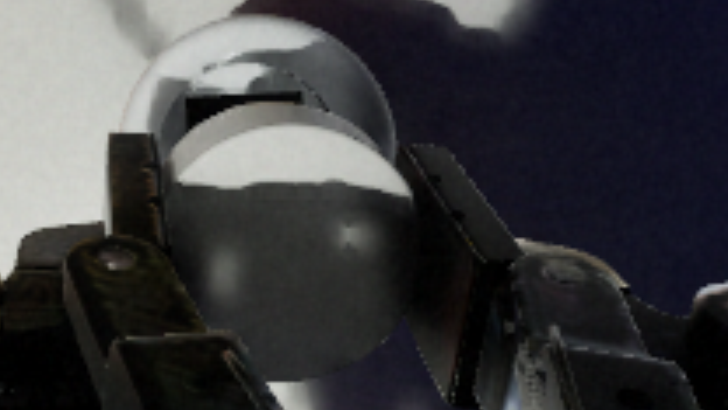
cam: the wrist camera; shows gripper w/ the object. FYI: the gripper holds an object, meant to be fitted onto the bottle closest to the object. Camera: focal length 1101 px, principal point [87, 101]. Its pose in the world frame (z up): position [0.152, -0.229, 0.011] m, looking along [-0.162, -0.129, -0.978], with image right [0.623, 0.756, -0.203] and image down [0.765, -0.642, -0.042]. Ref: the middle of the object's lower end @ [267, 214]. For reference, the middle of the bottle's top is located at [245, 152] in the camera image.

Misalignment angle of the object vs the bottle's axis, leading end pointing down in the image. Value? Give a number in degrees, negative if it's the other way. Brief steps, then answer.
Leading end at [267, 214]
10 mm back along its center line: [278, 240]
If it were straight, that would be at [264, 218]
The difference has a component of 21.8 px down in the image
At about 6.91 px/mm, that's 21.8 / 6.91 = 3.2 mm
Its rear end leans asin(3.2 / 10) = 19° that way, so its leading end points up in the image
=> -19
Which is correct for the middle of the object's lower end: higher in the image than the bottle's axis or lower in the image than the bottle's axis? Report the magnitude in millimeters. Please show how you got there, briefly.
Leading end at [267, 214], bottle at [245, 152]
Gap along the axis ≈ 27.8 mm
Pushed straight on, it lands at [273, 205]
Its miss has a component of 53.3 px down in the image
Scale that way ≈ 5.59 px/mm
Offset = 53.3 / 5.59 = 9.5 mm
=> lower, 9.5 mm
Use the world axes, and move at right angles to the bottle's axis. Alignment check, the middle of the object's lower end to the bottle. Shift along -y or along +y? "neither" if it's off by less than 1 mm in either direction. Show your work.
Move right ≈ -4.9 mm, along [0.64, 0.77, 0.00]
Move down in the image ≈ -9.5 mm, along [0.77, -0.64, 0.00]
y: -4.9 × 0.77 + -9.5 × -0.64 = 2.3 mm
=> +y
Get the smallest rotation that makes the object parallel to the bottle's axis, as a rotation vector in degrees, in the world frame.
[-3, -22, 0]
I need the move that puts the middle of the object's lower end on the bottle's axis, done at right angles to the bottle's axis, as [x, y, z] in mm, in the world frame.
[-10.5, 2.3, 0.0]
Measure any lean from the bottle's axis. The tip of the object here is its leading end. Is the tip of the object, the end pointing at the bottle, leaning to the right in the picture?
No
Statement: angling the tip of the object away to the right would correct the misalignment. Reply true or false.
true
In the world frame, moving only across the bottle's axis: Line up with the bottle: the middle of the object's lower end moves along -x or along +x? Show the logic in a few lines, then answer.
Move right ≈ -4.9 mm, along [0.64, 0.77, 0.00]
Move down in the image ≈ -9.5 mm, along [0.77, -0.64, 0.00]
x: -4.9 × 0.64 + -9.5 × 0.77 = -10.5 mm
=> -x
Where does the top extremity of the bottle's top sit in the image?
[245, 62]
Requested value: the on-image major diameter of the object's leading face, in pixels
237 px
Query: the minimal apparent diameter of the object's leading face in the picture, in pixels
217 px
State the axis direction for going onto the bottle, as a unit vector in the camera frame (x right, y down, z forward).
[0.20, 0.04, 0.98]
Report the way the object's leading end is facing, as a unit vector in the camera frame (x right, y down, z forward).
[0.00, -0.27, 0.96]
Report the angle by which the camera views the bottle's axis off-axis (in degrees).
4 degrees
